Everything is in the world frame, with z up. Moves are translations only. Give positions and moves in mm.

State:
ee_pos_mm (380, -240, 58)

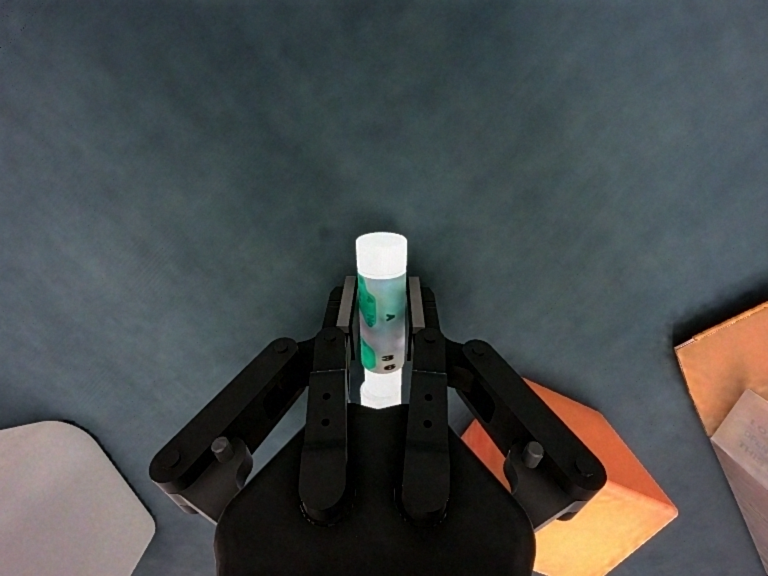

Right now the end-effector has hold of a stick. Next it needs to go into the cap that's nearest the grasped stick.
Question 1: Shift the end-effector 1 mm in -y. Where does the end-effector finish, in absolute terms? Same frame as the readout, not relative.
(380, -241, 58)
